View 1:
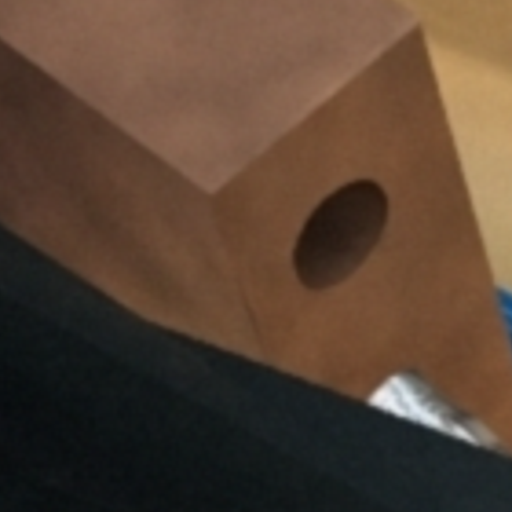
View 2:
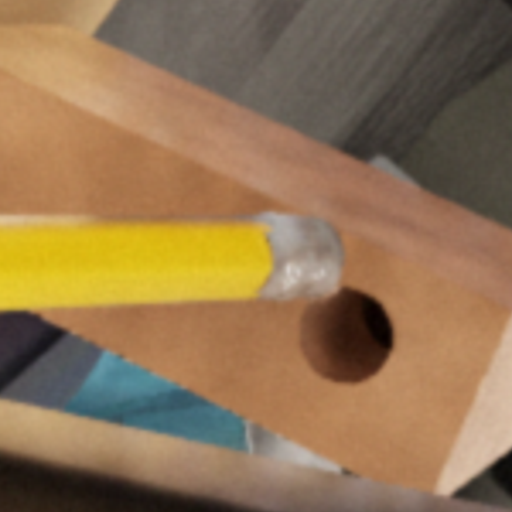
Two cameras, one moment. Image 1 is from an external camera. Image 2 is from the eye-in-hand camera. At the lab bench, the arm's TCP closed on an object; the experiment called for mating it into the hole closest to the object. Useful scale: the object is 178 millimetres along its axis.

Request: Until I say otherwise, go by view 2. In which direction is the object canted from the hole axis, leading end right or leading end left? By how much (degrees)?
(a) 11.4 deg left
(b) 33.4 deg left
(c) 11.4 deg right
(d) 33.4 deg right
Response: c
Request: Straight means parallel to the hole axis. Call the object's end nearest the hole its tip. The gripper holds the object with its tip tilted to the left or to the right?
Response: The tip is tilted to the right.
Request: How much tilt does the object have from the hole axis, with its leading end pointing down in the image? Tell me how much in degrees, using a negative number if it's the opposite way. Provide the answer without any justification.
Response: 3.5
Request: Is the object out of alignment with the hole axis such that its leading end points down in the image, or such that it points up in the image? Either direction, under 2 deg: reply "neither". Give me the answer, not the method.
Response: down
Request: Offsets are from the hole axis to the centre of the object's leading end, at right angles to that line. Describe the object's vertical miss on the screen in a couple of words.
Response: Too far up
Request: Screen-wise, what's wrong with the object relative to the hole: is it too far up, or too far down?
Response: It's too far up on the screen.
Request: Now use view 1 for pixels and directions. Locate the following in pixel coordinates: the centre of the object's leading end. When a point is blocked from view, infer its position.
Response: x=384, y=410
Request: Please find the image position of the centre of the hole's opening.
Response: x=340, y=235
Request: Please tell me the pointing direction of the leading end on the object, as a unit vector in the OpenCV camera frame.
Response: [-0.75, -0.62, 0.24]
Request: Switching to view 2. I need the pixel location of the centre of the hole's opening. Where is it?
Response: x=345, y=335
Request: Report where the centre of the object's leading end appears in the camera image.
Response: x=306, y=256
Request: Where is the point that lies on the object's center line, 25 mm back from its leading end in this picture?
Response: x=180, y=259
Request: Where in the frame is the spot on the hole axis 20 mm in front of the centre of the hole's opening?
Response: x=293, y=358
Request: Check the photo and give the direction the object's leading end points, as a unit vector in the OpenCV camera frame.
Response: [0.55, 0.05, 0.83]
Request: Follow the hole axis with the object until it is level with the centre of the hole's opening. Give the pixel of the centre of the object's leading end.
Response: x=337, y=247
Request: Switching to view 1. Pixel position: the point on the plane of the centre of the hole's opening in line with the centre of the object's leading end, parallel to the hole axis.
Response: x=278, y=330
